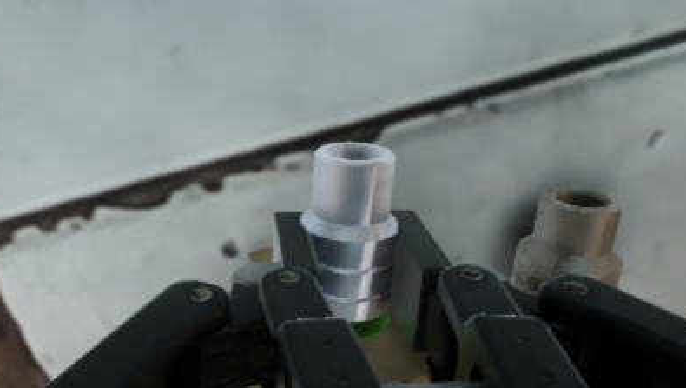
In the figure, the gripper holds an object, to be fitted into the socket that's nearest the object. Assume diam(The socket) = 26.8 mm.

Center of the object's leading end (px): (342, 299)
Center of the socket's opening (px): (340, 312)
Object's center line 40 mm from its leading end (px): (354, 160)
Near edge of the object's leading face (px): (340, 323)
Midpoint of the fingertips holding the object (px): (340, 242)
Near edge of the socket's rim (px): (338, 337)

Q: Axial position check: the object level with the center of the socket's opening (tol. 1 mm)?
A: No
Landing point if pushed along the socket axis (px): (341, 317)

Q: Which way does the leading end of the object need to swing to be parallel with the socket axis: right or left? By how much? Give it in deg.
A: 0°
